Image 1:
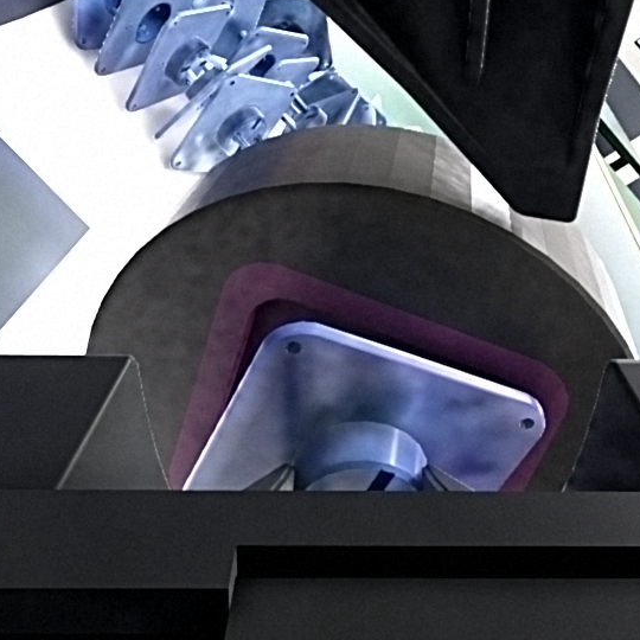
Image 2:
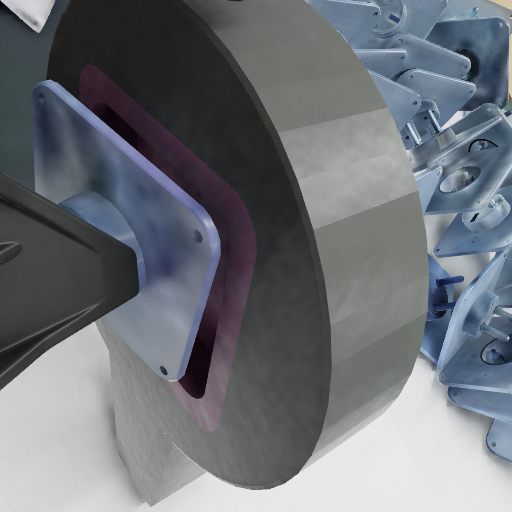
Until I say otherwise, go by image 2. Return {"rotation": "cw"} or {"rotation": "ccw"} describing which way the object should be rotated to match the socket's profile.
{"rotation": "ccw"}
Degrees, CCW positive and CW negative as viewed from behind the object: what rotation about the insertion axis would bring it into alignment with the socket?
8°
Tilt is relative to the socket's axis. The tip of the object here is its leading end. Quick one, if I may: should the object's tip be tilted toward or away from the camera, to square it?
Toward
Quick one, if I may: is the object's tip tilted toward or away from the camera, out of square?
Away
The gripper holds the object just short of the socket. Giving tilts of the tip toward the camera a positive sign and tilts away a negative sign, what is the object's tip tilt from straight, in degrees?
-6°
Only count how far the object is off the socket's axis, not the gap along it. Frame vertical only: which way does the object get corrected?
Toward the bottom
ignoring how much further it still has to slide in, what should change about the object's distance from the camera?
make it farther
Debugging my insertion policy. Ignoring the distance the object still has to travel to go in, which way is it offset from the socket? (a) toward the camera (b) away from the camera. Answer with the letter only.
a
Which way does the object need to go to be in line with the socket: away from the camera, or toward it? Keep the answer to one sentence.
It needs to go away from the camera.
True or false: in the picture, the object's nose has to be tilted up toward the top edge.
False
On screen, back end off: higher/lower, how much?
Lower, 9°
